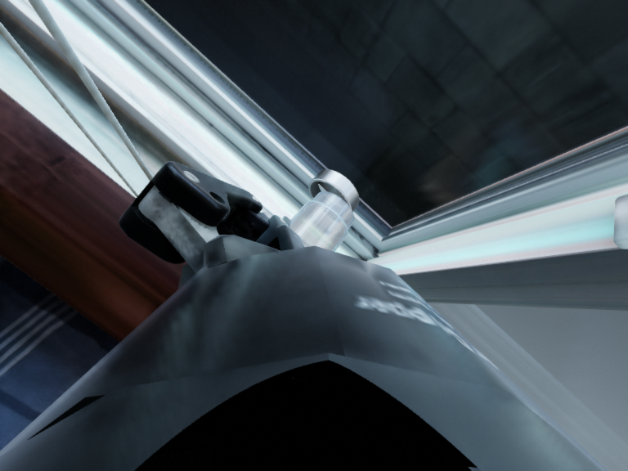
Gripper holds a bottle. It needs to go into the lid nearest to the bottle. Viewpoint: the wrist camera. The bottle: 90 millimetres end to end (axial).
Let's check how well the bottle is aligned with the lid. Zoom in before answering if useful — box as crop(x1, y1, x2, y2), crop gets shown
crop(290, 160, 390, 260)
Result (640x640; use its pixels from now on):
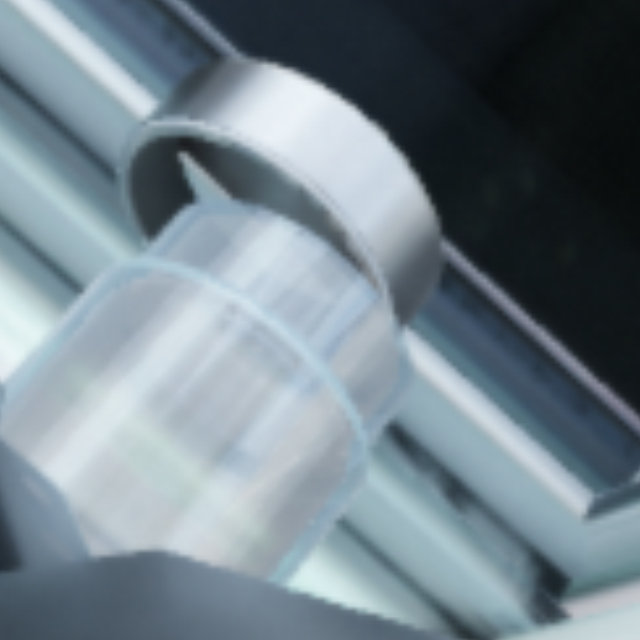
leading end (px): (287, 312)
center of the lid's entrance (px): (248, 256)
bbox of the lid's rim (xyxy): [126, 133, 376, 367]
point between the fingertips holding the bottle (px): (69, 555)
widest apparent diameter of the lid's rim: 306 px
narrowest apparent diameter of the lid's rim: 152 px
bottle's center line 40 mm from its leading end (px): (103, 537)
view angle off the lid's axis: 60.8°
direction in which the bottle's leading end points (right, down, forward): [0.59, -0.72, 0.35]
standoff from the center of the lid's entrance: 3 mm
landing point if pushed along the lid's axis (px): (299, 298)
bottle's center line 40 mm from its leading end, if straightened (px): (101, 537)
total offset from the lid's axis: 9 mm
